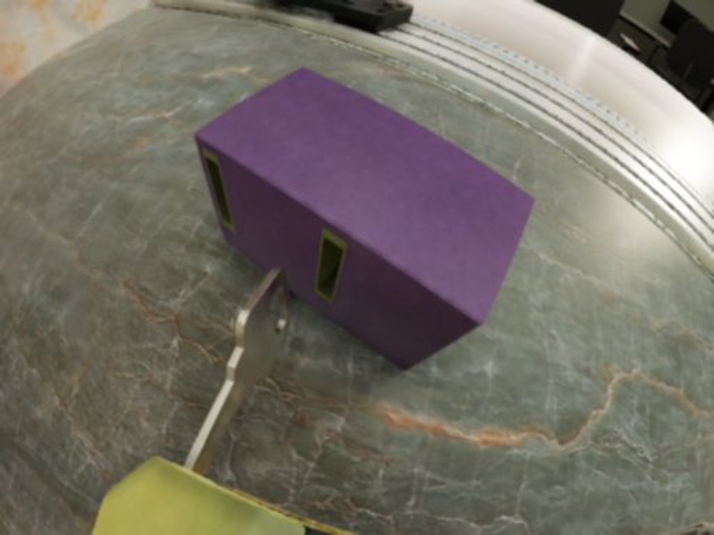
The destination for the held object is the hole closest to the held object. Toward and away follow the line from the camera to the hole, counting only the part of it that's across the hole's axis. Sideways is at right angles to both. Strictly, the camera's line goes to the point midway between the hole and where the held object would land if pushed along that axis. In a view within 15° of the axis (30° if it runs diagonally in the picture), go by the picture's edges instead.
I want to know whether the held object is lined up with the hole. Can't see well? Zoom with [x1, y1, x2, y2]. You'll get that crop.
[60, 100, 450, 490]
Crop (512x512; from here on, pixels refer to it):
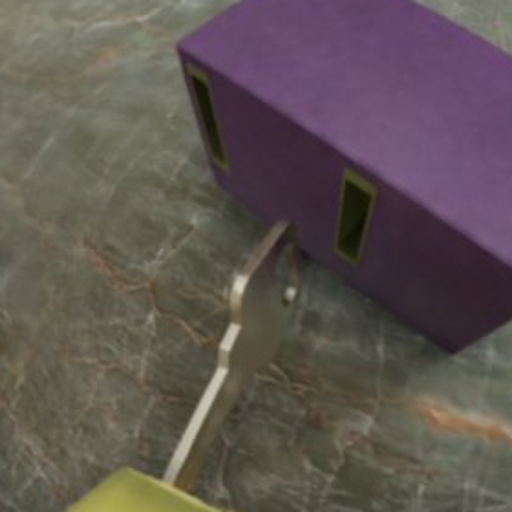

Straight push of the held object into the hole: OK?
Not yet. Tilt the held object's rear end 11° left and 16° farther from the camera, pivoting on its leading end. Turn it 11° clockwise, as seen from its rear end. Move the held object 4.6 mm right and 4.9 mm farther from the camera. Then slide it straight in.

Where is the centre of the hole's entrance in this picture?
[351, 226]

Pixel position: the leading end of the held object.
[296, 251]

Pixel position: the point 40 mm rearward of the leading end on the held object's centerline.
[185, 467]

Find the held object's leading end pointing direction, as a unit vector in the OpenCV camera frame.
[0.29, -0.70, 0.65]

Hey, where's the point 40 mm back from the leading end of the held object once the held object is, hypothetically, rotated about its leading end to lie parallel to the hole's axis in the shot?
[145, 431]

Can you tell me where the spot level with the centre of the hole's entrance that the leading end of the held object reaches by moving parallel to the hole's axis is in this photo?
[340, 202]

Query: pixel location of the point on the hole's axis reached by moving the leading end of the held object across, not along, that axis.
[311, 273]
